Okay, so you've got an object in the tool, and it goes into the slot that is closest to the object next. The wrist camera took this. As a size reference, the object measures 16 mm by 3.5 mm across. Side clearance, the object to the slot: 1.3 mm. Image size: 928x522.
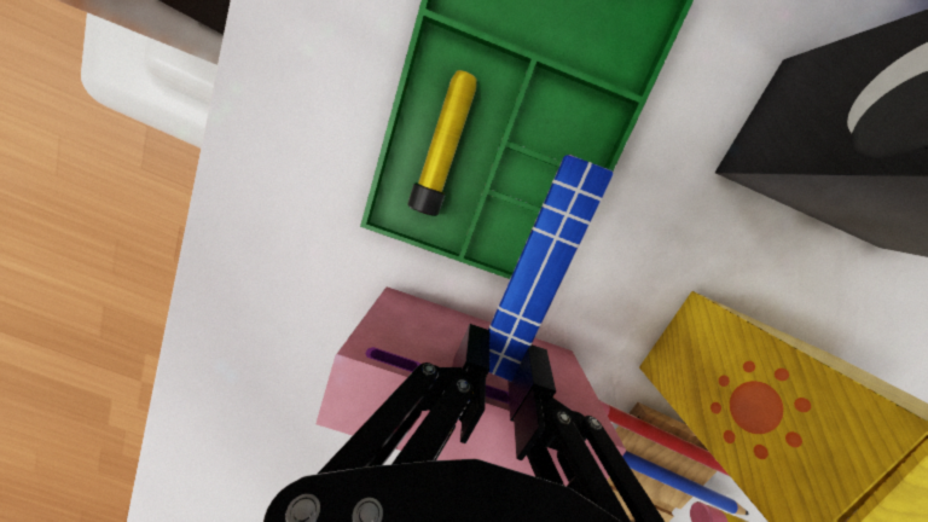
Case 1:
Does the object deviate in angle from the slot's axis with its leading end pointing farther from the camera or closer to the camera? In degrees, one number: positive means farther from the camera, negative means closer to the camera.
-1
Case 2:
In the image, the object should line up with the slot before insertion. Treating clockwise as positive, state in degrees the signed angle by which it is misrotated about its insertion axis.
+8°
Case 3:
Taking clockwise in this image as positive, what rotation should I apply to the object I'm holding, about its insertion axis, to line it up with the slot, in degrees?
-8°
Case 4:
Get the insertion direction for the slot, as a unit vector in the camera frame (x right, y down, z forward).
[-0.34, 0.90, 0.27]
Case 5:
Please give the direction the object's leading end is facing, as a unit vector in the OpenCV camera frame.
[-0.35, 0.90, 0.25]
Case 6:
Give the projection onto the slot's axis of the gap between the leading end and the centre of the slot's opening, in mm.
10.9
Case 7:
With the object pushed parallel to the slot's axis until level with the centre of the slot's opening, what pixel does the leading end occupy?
[482, 396]
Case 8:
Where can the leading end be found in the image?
[492, 372]
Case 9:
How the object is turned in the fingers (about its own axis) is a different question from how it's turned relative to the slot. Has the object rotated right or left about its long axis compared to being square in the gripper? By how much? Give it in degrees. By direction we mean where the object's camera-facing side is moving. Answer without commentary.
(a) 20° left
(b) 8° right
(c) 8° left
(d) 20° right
c
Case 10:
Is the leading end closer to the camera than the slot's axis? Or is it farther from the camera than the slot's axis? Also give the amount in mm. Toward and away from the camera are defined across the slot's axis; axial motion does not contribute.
4.4 mm closer
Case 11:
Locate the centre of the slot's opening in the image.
[487, 390]
